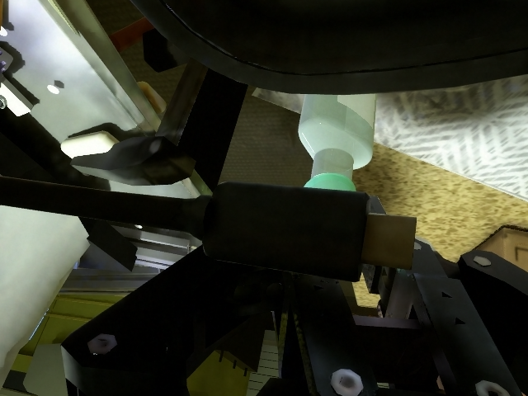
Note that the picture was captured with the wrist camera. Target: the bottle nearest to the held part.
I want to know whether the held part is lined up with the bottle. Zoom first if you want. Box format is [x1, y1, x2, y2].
[270, 130, 370, 230]
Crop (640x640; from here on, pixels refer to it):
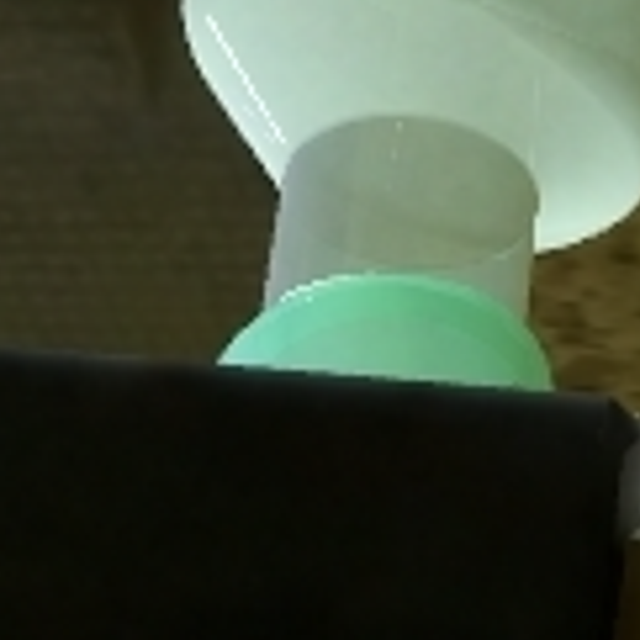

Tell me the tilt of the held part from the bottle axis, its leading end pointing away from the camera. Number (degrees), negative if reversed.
16

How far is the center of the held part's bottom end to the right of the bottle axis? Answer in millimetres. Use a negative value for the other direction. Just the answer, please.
-0.3

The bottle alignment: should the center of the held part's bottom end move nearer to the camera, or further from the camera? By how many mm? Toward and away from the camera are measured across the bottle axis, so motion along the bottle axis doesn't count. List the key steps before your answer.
Leading end at (377, 402), bottle at (388, 350)
Gap along the axis ≈ 5.5 mm
Pushed straight on, it lands at (386, 332)
Its miss has a component of 17.2 px nearer to the camera
Scale that way ≈ 8.23 px/mm
Offset = 17.2 / 8.23 = 2.1 mm
So: 2.1 mm further

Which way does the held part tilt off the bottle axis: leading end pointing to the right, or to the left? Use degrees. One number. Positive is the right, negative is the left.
-10

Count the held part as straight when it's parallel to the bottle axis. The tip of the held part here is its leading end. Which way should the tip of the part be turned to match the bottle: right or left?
Right
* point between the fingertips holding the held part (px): (380, 549)
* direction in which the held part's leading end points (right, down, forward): [0.03, -0.69, 0.73]
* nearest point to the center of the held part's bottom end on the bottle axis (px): (379, 419)
